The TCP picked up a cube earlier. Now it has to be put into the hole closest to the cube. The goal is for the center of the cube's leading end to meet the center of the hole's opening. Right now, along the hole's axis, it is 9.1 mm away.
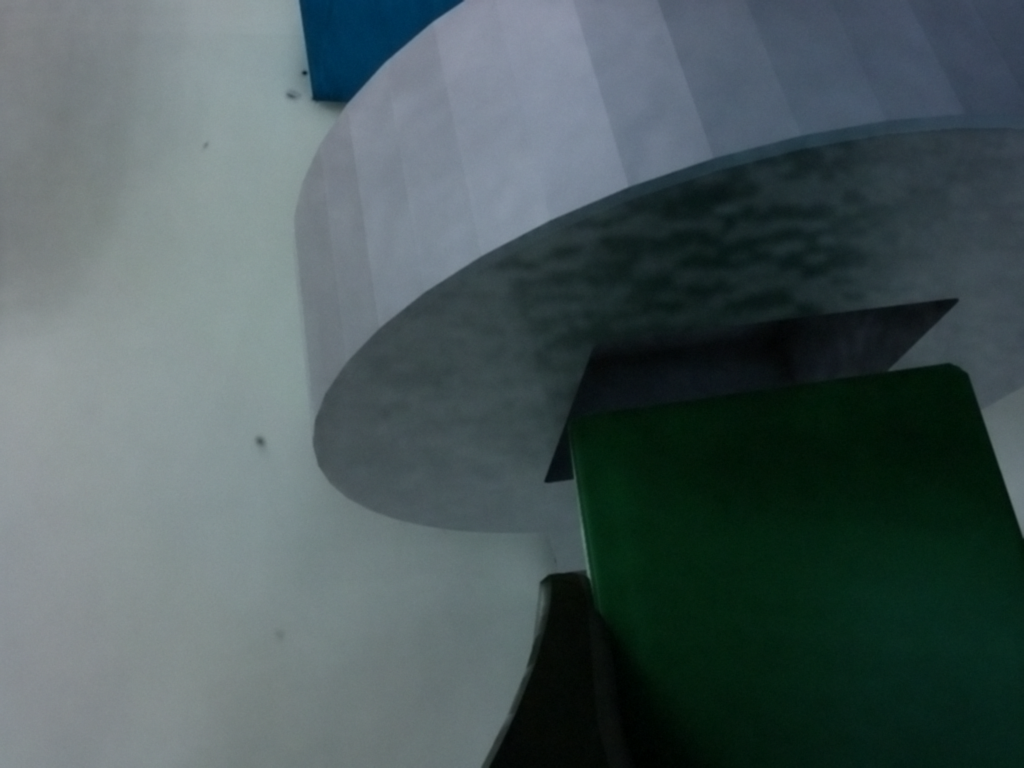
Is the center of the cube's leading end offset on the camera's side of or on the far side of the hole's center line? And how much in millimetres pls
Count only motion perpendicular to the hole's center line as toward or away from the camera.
4.9 mm to the camera's side
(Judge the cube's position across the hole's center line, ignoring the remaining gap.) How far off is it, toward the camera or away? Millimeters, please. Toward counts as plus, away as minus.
+4.9 mm
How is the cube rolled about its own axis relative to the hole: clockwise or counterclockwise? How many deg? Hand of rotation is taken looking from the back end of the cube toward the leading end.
11° counterclockwise
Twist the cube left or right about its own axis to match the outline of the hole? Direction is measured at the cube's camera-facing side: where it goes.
Right
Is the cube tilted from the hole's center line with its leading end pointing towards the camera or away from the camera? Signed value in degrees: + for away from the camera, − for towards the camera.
-1
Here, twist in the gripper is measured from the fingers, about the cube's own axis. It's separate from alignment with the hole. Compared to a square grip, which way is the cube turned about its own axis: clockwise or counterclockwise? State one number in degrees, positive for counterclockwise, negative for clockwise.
9
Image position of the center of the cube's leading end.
[737, 447]
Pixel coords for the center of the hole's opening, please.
[724, 403]
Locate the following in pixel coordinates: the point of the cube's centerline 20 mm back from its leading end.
[767, 581]
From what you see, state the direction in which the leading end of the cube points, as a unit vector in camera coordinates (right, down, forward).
[-0.11, -0.92, 0.38]
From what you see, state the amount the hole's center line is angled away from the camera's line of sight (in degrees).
70
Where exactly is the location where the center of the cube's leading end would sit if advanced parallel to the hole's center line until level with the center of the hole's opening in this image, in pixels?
[720, 392]
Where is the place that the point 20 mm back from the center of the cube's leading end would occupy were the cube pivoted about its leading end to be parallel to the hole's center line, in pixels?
[778, 578]
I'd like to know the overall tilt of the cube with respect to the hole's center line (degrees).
5
